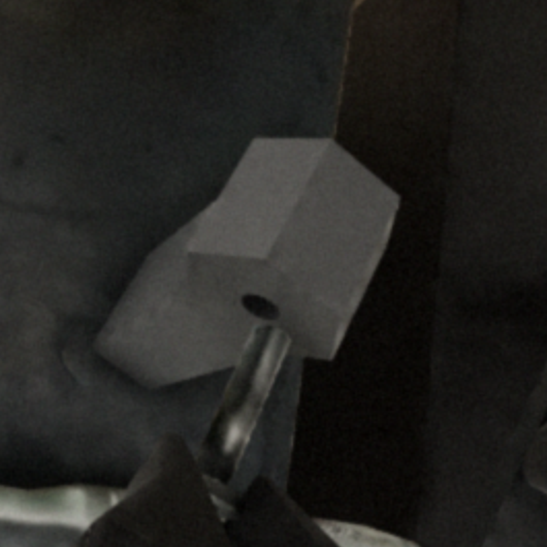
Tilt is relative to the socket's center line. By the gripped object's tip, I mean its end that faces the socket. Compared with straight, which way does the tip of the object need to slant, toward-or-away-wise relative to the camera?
Away from the camera
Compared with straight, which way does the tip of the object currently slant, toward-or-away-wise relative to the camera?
Toward the camera
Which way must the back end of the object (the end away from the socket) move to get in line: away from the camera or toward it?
Toward it
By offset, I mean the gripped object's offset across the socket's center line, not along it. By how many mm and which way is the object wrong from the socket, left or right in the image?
4.6 mm right
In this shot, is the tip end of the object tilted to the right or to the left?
It's tilted to the left.
